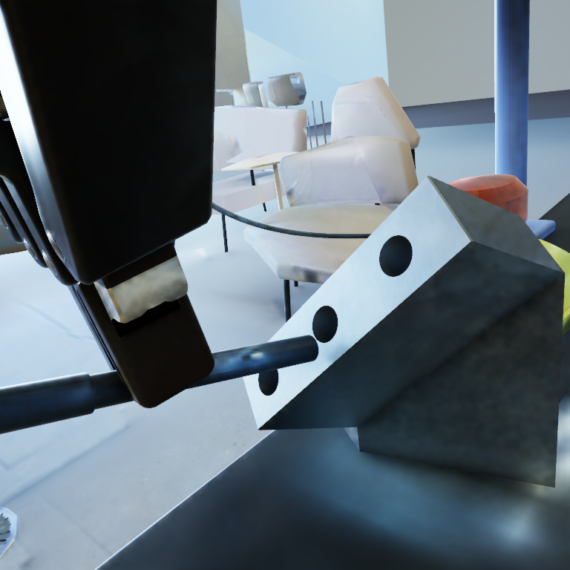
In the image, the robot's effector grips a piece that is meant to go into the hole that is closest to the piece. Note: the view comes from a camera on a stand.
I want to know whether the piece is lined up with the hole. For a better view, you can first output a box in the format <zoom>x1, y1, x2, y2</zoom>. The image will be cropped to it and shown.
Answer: <zoom>210, 280, 350, 420</zoom>
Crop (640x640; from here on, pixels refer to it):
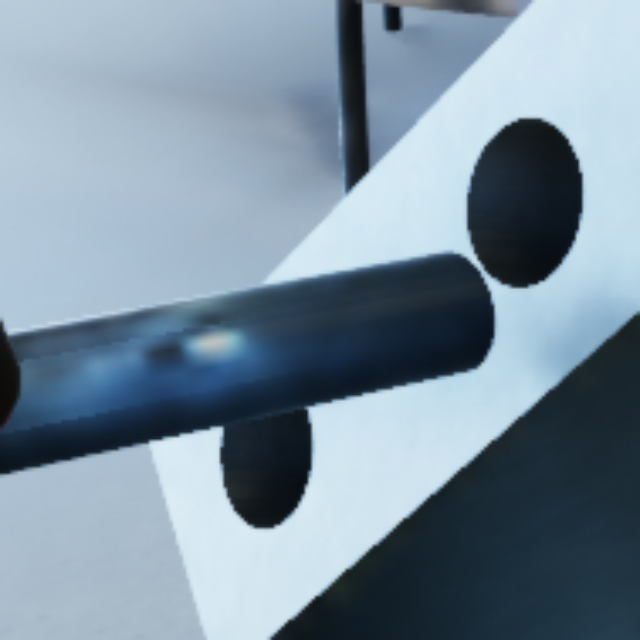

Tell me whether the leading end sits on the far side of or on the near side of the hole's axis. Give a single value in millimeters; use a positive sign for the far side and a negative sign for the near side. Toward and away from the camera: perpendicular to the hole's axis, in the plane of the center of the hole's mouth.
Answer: +0.5

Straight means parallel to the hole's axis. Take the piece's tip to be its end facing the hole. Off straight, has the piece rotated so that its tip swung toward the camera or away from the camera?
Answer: Toward the camera

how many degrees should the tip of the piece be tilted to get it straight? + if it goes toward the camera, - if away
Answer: -3°

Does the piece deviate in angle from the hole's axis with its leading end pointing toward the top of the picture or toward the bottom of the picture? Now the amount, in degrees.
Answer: up, 13°
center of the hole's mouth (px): (523, 202)
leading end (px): (459, 310)
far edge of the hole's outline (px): (466, 197)
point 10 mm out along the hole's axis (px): (415, 187)
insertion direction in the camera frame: [0.78, 0.14, 0.61]
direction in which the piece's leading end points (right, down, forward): [0.81, -0.09, 0.58]
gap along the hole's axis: 4.4 mm
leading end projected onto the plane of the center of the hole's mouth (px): (506, 315)
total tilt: 14°
